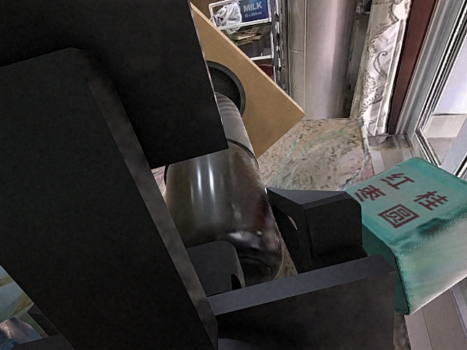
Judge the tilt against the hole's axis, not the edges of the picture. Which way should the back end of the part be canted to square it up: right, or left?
It should be canted left.

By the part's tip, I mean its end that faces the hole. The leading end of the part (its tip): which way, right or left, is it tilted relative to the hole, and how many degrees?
Left, 3°

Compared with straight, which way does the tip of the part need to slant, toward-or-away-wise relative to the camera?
Toward the camera

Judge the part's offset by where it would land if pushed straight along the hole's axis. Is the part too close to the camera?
No.

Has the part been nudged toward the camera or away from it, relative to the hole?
Away from it
